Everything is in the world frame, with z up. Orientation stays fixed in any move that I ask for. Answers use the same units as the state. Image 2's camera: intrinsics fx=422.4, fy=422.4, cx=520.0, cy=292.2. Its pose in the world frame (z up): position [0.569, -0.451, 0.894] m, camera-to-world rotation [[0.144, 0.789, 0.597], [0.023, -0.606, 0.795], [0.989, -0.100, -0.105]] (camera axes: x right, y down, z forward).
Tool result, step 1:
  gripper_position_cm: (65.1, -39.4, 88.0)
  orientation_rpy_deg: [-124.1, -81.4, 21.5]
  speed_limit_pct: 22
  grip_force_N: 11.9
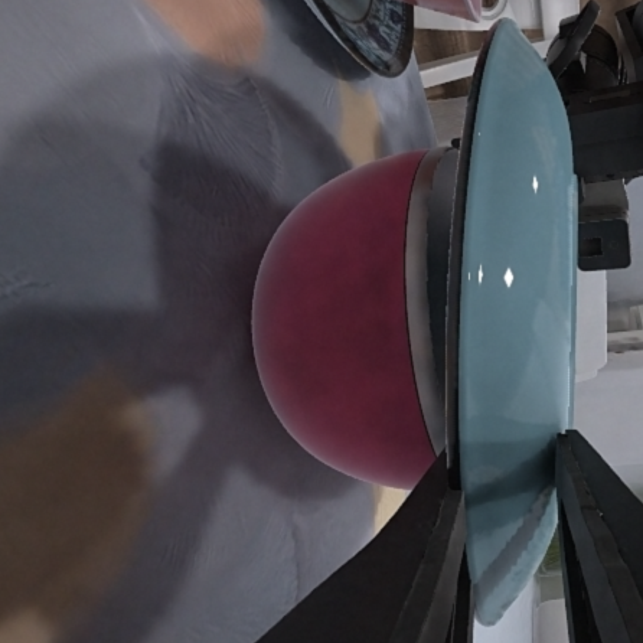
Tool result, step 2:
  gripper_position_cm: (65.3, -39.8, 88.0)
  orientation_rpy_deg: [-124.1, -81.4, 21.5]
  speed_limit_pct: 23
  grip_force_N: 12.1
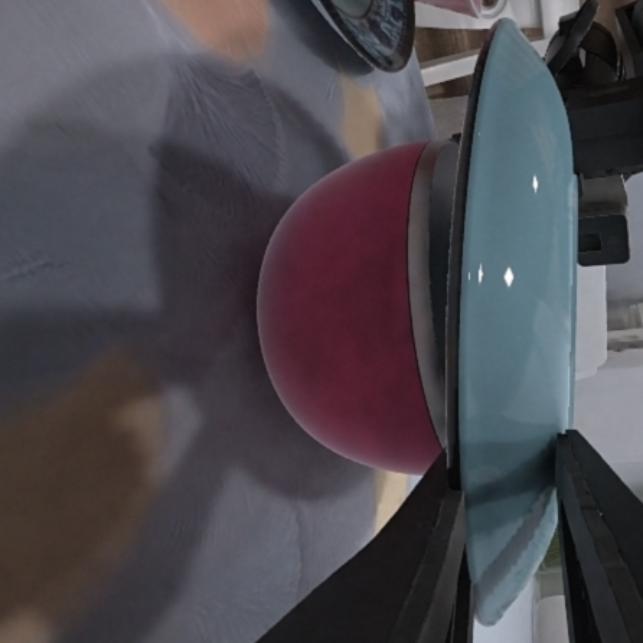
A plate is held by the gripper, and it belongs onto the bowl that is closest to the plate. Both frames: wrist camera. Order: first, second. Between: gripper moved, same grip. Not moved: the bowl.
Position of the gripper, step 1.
(65.1, -39.4, 88.0)
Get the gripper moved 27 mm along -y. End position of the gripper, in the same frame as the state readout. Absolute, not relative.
(65.3, -42.5, 88.0)
